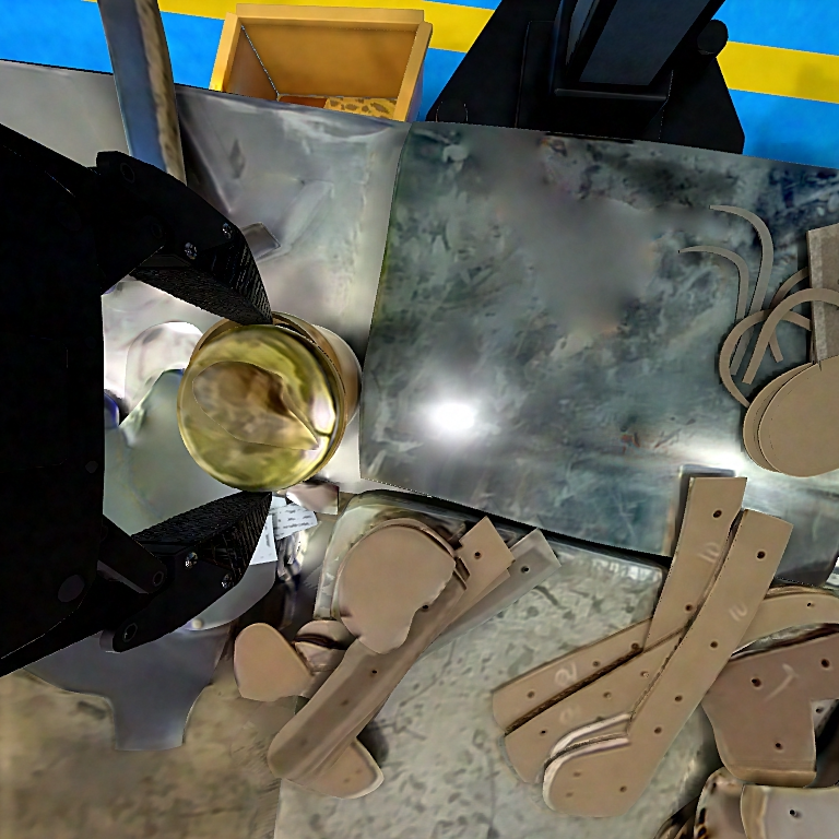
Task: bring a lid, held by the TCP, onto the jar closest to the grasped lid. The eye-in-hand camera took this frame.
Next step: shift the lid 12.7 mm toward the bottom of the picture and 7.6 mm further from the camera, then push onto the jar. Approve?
No. That move goes the wrong way. Swing the lid's back end 6° toward the bottom of the picture, pivoting on its leading end. Shift the lid 12.7 mm toward the top of the picture and 7.6 mm further from the camera. Then slide it straight on.
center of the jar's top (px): (257, 385)
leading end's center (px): (267, 408)
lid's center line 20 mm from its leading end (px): (246, 408)
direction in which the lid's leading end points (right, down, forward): [0.05, -0.01, 1.00]
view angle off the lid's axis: 26°
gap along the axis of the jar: 8.5 mm
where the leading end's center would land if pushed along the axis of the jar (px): (275, 407)
